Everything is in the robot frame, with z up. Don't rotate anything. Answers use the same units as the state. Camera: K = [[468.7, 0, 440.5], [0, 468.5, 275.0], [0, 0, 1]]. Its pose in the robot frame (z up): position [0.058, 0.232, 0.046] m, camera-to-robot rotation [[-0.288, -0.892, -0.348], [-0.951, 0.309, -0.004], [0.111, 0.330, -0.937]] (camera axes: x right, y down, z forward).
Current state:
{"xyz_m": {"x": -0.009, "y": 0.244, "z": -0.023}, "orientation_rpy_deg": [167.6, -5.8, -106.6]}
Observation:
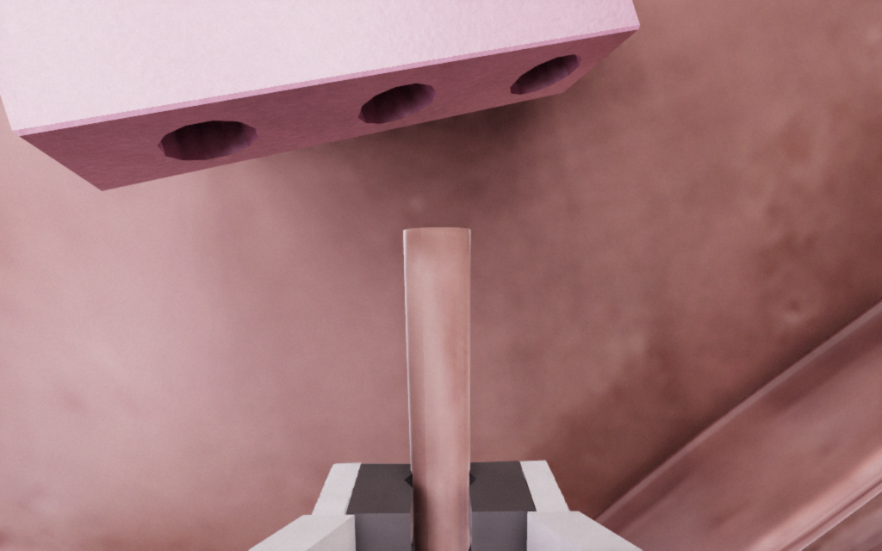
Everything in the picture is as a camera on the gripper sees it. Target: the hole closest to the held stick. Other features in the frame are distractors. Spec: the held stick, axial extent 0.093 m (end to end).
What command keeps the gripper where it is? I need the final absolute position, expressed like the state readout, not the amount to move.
{"x": -0.009, "y": 0.244, "z": -0.023}

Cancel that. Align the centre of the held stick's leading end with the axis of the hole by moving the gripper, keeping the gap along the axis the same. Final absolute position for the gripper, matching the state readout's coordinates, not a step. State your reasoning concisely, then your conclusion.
Now at {"x": -0.009, "y": 0.244, "z": -0.023}
Move by {"x": 0.001, "y": 0.000, "z": 0.003}
x: -0.009 + 0.001 = -0.008
y: 0.244 + 0.000 = 0.244
z: -0.023 + 0.003 = -0.020
Answer: {"x": -0.008, "y": 0.244, "z": -0.020}
